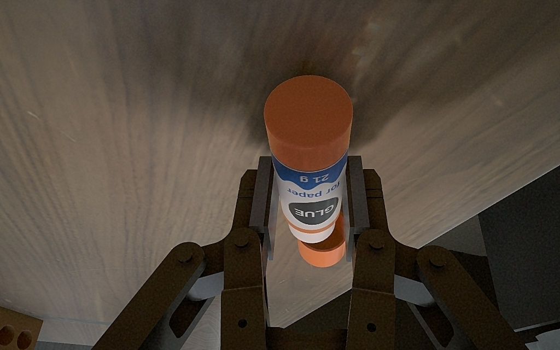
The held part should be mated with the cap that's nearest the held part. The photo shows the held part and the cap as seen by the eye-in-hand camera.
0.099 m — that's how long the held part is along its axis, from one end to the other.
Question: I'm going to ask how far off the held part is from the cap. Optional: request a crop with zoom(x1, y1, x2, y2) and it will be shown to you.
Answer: zoom(220, 120, 430, 330)
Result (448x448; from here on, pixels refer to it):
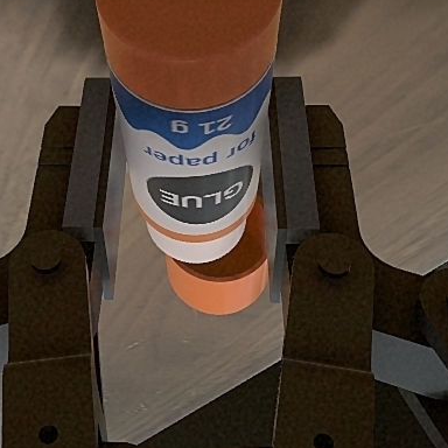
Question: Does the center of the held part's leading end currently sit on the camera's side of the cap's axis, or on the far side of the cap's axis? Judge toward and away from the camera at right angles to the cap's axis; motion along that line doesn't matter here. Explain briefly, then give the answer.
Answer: Leading end at (195, 214), cap at (218, 229)
Gap along the axis ≈ 4.2 mm
Pushed straight in, it lands at (196, 222)
Its miss has a component of 6.8 px away from the camera
Scale that way ≈ 3.67 px/mm
Offset = 6.8 / 3.67 = 1.9 mm
Final answer: Far side
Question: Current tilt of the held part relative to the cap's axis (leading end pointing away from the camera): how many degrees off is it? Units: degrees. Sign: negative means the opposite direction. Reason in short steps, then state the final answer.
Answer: Leading end at (195, 214)
50 mm back along its center line: (192, 125)
If it were straight, that would be at (192, 106)
The difference has a component of 18.9 px towards the camera
At about 4.32 px/mm, that's 18.9 / 4.32 = 4.4 mm
Its tail end leans asin(4.4 / 50) = 5° that way, so its leading end points away from the camera
Final answer: 5
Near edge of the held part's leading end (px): (195, 263)
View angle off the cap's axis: 24°
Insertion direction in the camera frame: [0.08, 0.52, 0.85]
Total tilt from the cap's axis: 5°
